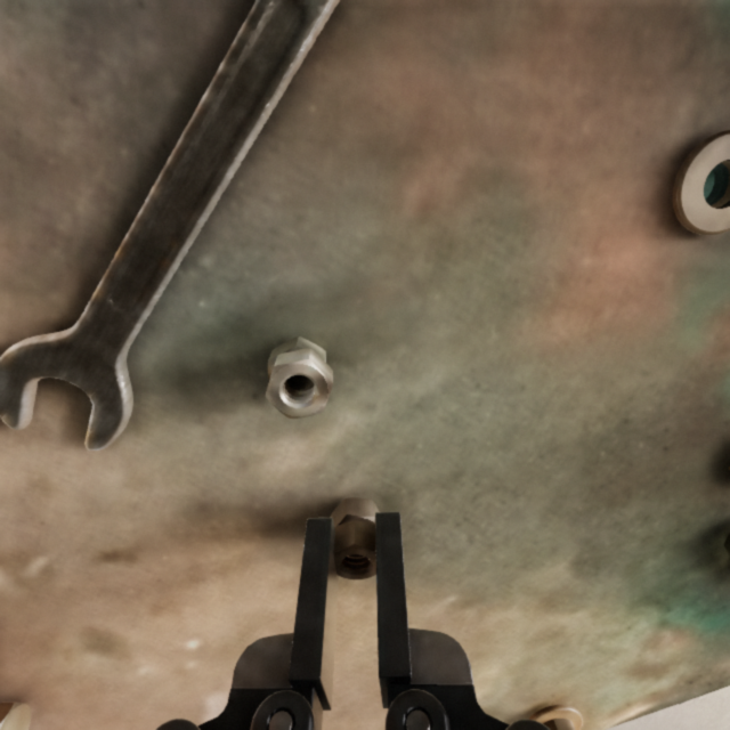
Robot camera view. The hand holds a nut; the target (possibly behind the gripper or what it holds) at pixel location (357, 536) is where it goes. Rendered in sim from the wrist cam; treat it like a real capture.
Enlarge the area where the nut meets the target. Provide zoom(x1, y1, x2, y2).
zoom(280, 460, 410, 590)
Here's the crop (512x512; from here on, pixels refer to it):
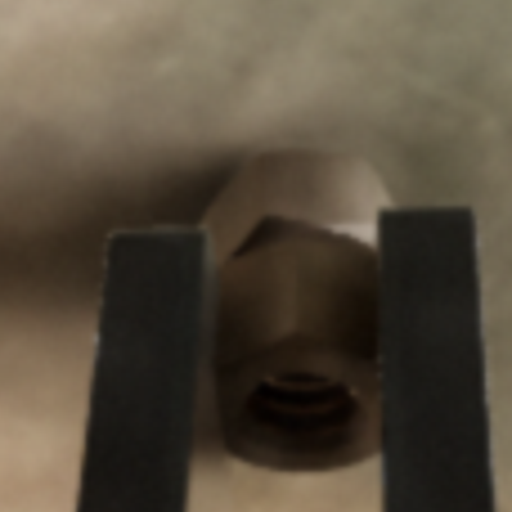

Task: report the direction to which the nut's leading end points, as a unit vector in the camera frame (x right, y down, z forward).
[0.00, -0.54, 0.84]

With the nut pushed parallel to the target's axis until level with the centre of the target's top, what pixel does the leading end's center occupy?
(301, 267)

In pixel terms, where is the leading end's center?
(304, 303)

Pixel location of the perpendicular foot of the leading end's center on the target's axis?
(309, 339)

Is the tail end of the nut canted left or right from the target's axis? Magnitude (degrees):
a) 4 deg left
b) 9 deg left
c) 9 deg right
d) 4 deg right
a

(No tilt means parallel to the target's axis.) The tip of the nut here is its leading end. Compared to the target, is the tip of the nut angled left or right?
Right.

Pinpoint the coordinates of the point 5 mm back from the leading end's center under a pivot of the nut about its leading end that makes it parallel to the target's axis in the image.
(307, 355)

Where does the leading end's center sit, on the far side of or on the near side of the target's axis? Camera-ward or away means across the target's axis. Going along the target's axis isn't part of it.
Near side

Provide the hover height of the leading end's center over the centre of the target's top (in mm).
3.7

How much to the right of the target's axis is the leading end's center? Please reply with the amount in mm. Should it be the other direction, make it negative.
-0.2

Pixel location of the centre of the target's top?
(307, 302)

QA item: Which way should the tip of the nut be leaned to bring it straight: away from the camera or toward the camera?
The tip should be leaned 11° away from the camera.

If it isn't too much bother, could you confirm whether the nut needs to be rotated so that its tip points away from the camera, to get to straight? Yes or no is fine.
Yes
